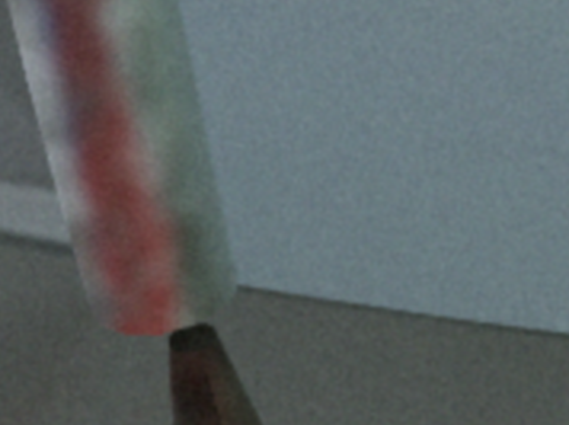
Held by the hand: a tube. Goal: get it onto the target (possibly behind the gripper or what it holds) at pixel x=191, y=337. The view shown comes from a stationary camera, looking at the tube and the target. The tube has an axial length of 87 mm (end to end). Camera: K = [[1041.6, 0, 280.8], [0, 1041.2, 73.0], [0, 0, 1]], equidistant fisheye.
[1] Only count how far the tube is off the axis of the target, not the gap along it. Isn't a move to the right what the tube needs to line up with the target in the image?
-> Yes

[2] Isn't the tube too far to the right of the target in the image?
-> No

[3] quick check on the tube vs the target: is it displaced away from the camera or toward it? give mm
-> away from the camera, 4.8 mm
